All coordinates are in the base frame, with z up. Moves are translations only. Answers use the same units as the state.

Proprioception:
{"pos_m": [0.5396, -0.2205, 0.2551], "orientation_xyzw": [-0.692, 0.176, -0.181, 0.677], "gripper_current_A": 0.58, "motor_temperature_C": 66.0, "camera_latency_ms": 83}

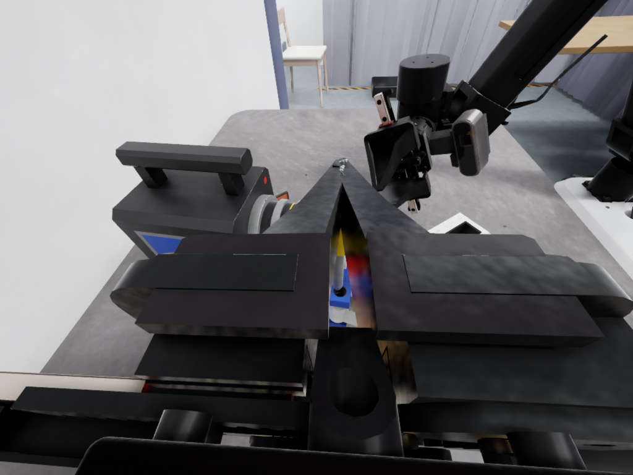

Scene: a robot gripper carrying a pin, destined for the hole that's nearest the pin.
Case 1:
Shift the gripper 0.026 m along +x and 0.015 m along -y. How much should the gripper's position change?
[0.0260, -0.0150, 0.0000]
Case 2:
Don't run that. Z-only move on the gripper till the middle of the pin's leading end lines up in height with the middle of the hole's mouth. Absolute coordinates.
[0.5396, -0.2205, 0.2498]
